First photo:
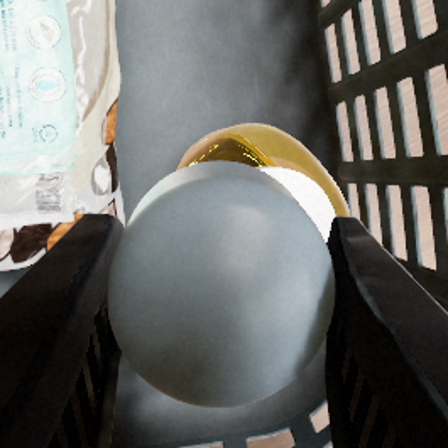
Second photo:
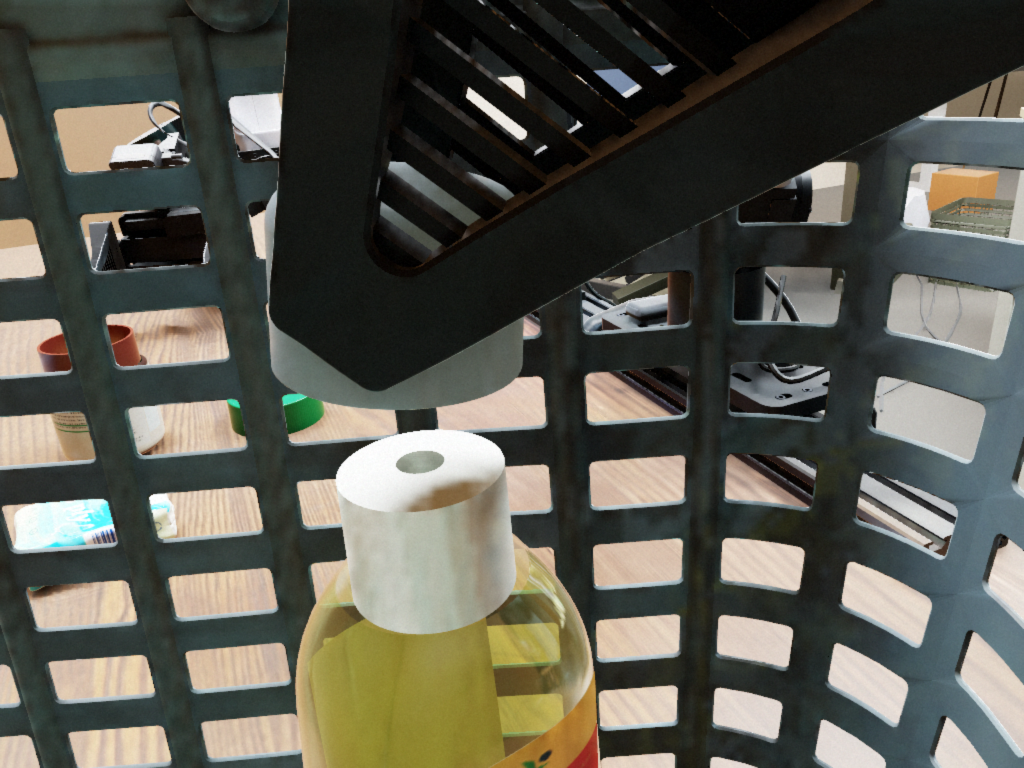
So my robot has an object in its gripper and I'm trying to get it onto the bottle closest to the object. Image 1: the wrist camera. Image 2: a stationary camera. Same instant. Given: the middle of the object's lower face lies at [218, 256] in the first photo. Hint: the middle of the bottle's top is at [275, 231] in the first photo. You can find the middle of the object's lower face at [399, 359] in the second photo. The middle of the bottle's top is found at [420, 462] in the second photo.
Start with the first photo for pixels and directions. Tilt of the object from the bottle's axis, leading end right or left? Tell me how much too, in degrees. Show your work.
Leading end at [218, 256]
20 mm back along its center line: [222, 291]
If it were straight, that would be at [220, 276]
The difference has a component of 2.4 px right
At about 6.94 px/mm, that's 2.4 / 6.94 = 0.3 mm
Its back end leans asin(0.3 / 20) = 1° that way, so its leading end points left
Answer: Left, 1 degree
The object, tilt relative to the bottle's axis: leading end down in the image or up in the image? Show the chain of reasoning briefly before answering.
Leading end at [218, 256]
20 mm back along its center line: [222, 291]
If it were straight, that would be at [220, 276]
The difference has a component of 15.7 px down in the image
At about 7.15 px/mm, that's 15.7 / 7.15 = 2.2 mm
Its back end leans asin(2.2 / 20) = 6° that way, so its leading end points up in the image
Answer: Up
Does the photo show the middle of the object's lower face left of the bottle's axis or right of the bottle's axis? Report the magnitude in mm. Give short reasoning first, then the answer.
Leading end at [218, 256], bottle at [275, 231]
Gap along the axis ≈ 22.9 mm
Pushed straight on, it lands at [217, 240]
Its miss has a component of 57.2 px left
Scale that way ≈ 4.61 px/mm
Offset = 57.2 / 4.61 = 12.4 mm
Answer: Left, 12.4 mm
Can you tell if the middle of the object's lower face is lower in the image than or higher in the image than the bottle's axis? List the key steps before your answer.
Leading end at [218, 256], bottle at [275, 231]
Gap along the axis ≈ 22.9 mm
Pushed straight on, it lands at [217, 240]
Its miss has a component of 8.8 px down in the image
Scale that way ≈ 4.7 px/mm
Offset = 8.8 / 4.7 = 1.9 mm
Answer: Lower
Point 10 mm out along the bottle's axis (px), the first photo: [280, 236]
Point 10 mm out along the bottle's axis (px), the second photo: [413, 407]
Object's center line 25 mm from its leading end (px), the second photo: [397, 174]
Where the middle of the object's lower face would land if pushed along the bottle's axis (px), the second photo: [418, 502]
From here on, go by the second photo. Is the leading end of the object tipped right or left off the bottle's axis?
Left
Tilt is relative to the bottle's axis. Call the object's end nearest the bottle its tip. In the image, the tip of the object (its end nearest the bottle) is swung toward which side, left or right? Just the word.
left
